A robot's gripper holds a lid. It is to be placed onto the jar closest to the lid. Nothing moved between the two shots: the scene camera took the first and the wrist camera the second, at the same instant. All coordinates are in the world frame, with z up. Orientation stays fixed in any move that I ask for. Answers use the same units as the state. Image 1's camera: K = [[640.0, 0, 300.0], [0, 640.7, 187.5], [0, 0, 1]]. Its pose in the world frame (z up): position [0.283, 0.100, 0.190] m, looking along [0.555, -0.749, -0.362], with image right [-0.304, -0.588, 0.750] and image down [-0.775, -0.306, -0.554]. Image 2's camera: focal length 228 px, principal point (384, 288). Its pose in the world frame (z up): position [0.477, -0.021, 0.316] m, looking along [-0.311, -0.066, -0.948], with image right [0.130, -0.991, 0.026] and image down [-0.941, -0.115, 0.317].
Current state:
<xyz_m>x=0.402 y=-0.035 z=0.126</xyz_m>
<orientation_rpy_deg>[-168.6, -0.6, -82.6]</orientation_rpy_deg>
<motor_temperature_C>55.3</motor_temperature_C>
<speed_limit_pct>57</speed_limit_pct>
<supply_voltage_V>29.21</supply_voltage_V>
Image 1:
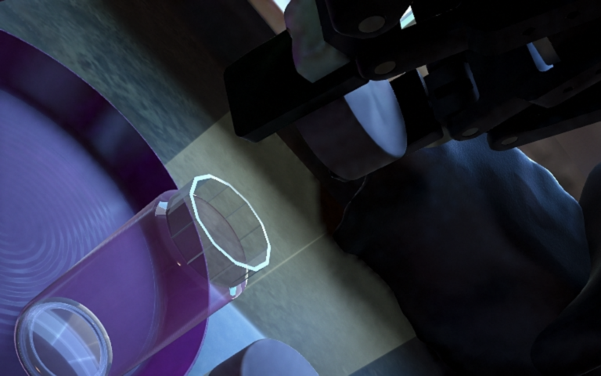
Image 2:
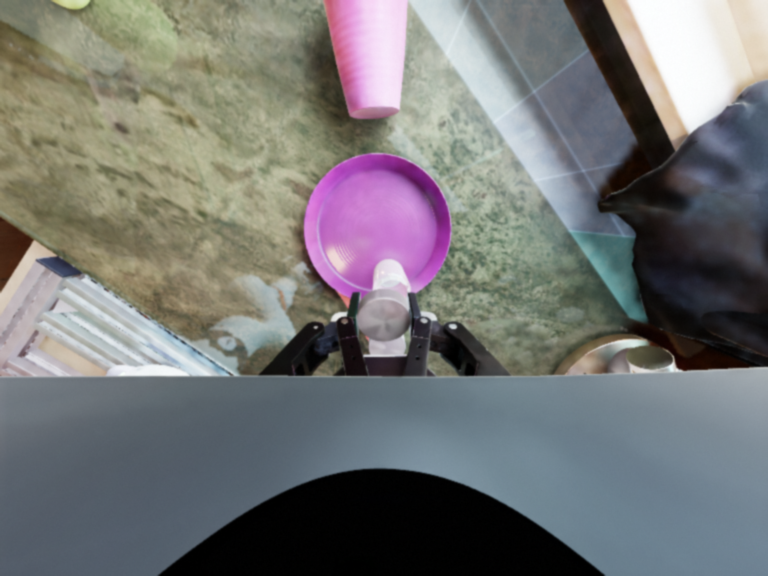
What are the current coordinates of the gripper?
x=0.402 y=-0.035 z=0.126
